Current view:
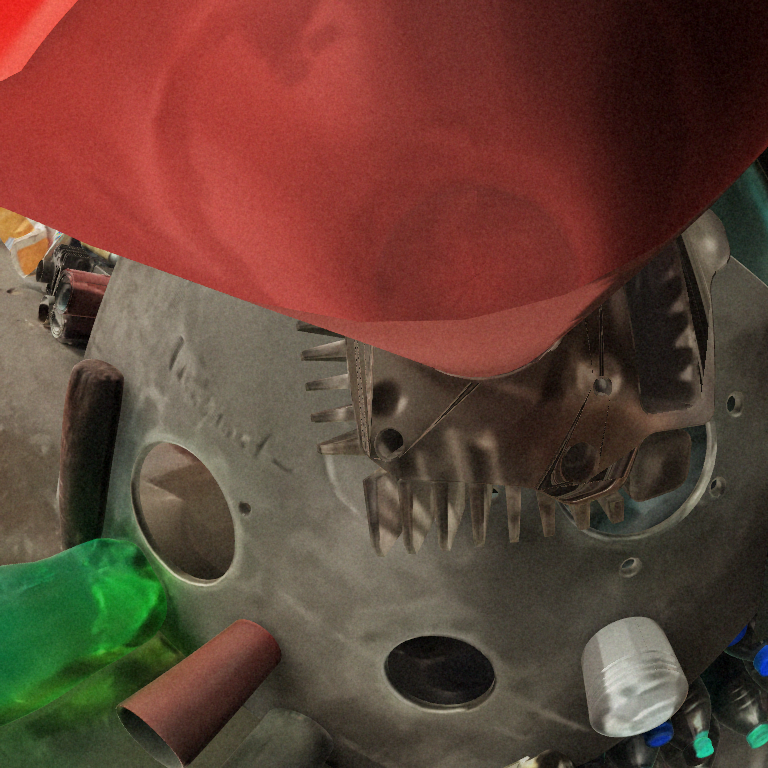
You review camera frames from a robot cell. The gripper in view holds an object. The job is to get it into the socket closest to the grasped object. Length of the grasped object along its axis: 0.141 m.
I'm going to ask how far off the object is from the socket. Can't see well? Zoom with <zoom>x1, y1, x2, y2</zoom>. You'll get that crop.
<zoom>270, 0, 740, 470</zoom>
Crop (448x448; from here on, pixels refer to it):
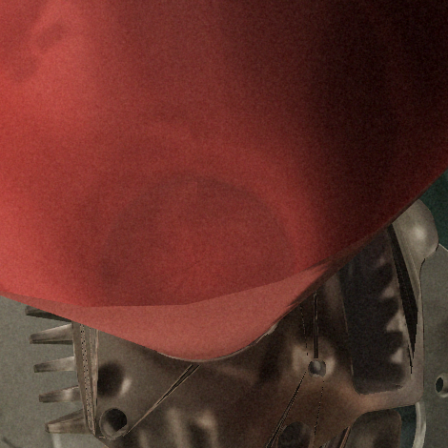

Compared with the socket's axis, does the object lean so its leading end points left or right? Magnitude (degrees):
1° left

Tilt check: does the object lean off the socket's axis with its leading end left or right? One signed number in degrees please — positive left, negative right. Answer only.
1

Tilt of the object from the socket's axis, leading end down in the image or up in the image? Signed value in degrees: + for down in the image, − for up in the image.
4

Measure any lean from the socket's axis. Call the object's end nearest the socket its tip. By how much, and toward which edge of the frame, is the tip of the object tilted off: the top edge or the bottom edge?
4° toward the bottom edge

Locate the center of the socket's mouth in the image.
(197, 265)

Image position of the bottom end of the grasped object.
(195, 263)

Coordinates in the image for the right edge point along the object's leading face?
(289, 263)

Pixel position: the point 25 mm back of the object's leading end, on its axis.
(186, 223)

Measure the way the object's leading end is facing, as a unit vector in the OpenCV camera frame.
[0.28, 0.03, 0.96]

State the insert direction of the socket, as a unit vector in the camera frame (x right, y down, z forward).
[0.30, -0.04, 0.95]

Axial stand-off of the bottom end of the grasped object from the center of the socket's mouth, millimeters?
Hard to tell from nearly end-on: roughly 0 to 10 mm. A side view would help.

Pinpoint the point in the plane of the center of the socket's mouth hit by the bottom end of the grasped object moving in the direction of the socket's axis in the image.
(196, 265)
